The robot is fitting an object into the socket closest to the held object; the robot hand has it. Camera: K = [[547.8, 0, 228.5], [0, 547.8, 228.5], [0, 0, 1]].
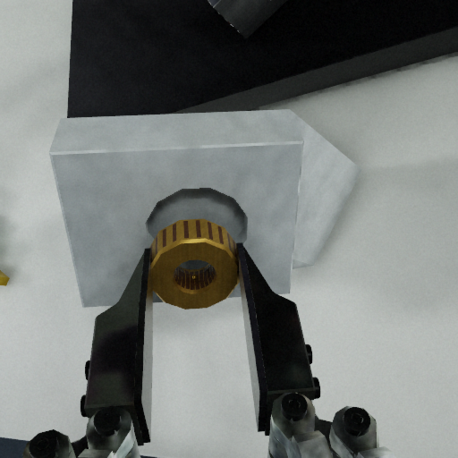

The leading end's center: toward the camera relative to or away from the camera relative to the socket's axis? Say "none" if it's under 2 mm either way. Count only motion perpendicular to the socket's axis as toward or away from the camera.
away

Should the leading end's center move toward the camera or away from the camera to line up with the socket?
toward

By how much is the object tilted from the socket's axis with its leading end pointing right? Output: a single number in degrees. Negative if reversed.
0

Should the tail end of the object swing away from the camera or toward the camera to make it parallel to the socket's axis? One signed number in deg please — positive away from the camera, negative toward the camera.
1

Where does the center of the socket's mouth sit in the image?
(197, 231)

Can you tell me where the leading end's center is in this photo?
(193, 253)

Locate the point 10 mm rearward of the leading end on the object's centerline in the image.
(194, 273)

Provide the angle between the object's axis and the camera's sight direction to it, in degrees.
38 degrees

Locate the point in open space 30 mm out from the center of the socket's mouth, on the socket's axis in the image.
(202, 294)

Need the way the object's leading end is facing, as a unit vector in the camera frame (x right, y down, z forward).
[-0.09, -0.57, 0.81]

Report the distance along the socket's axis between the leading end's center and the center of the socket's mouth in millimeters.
5.0 mm

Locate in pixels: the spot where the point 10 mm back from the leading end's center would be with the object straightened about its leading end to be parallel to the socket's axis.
(194, 273)

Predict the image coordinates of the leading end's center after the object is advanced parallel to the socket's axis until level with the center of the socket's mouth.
(192, 244)
